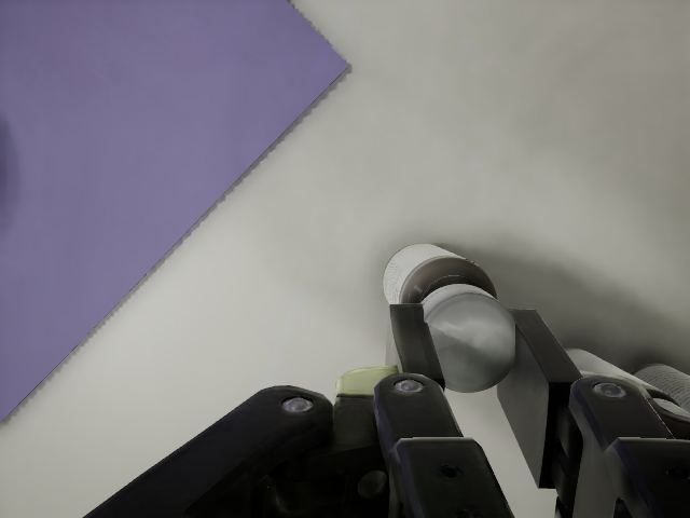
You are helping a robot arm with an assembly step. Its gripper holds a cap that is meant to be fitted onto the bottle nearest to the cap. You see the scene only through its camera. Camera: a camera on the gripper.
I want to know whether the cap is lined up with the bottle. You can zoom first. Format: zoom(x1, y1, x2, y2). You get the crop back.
zoom(340, 200, 520, 380)
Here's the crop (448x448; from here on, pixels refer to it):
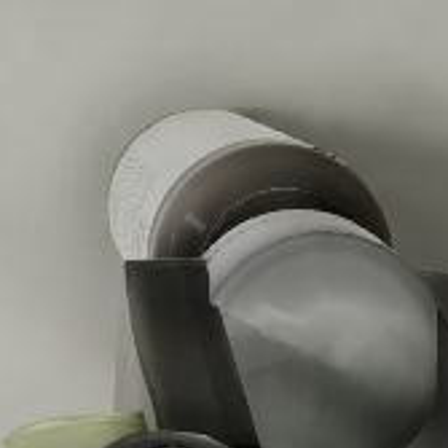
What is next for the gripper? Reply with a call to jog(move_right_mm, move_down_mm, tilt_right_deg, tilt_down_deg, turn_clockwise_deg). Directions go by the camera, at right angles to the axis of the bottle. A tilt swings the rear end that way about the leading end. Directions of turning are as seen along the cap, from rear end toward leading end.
jog(0.9, -3.3, 0, -1, 0)
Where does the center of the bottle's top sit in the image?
[291, 279]
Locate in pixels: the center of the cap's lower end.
[295, 327]
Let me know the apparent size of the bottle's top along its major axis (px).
174
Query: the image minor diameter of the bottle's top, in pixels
169
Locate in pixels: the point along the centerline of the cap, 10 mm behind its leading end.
[316, 350]
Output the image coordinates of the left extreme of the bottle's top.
[204, 279]
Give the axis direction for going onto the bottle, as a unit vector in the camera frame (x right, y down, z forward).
[-0.03, -0.07, 1.00]
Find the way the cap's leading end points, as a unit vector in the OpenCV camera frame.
[-0.04, -0.10, 0.99]
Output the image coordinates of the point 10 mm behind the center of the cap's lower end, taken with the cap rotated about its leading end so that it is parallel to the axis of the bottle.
[315, 347]
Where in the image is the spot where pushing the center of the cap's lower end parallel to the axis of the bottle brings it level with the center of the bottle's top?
[281, 314]
